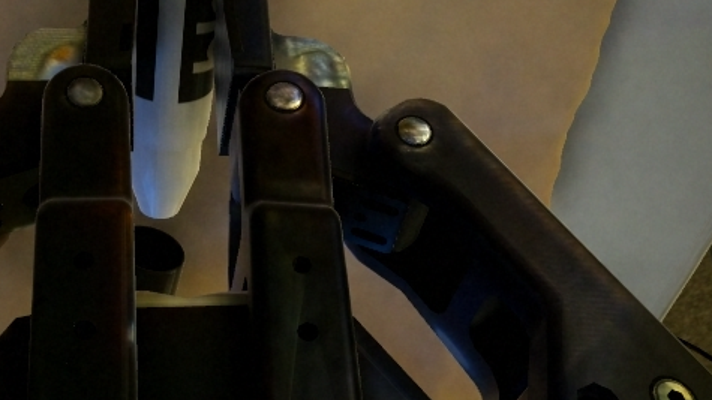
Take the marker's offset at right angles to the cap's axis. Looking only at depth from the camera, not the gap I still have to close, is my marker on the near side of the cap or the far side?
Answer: It's on the near side.
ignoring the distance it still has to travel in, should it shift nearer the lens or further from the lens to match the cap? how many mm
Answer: further from the lens, 6 mm
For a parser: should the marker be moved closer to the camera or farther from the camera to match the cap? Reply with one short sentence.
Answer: It should be moved farther from the camera.
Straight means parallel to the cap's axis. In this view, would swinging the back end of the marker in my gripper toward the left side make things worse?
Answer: Yes
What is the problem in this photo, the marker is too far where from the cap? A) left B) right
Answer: A
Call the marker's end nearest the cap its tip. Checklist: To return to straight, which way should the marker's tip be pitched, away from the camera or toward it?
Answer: The tip should be pitched 3° toward the camera.
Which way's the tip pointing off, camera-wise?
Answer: Away from the camera.
